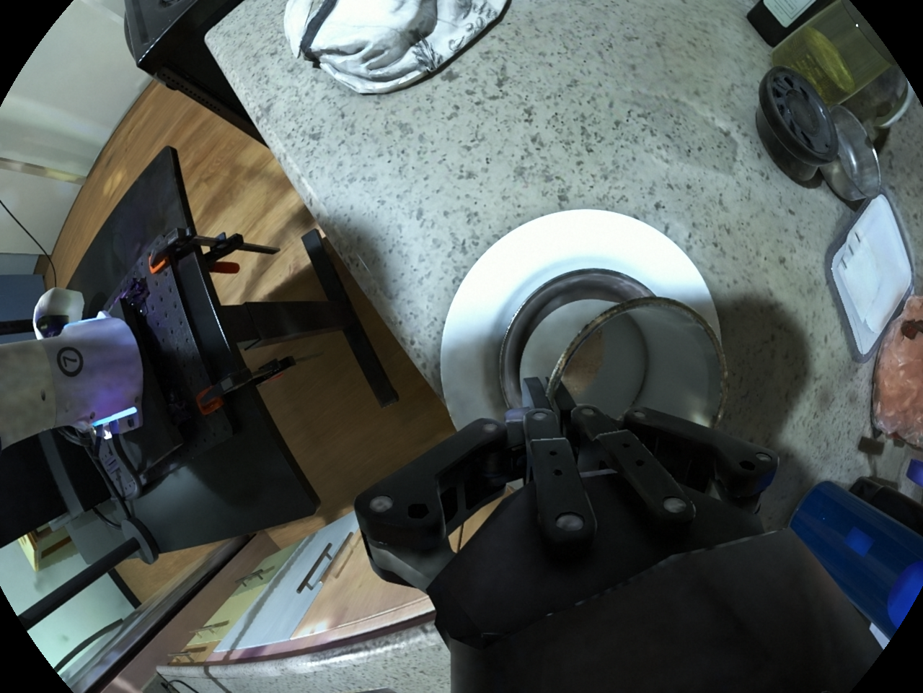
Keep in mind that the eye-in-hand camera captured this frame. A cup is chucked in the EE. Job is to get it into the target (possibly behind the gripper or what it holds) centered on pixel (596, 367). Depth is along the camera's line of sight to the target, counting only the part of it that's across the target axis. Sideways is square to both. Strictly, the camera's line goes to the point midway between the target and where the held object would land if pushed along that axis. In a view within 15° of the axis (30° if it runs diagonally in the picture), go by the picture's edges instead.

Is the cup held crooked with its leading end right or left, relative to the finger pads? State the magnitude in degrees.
2° left
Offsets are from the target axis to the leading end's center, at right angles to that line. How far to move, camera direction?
7 mm away from the camera.
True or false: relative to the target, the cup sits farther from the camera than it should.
False
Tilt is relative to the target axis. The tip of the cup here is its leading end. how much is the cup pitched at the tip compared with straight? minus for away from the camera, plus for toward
+7°
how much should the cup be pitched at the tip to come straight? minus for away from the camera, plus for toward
-7°
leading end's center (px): (587, 370)
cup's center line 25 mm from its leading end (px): (602, 380)
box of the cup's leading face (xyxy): [520, 300, 647, 434]
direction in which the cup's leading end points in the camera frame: [-0.03, -0.16, 0.99]
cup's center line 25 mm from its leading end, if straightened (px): (598, 377)
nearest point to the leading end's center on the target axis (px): (600, 369)
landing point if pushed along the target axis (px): (584, 367)
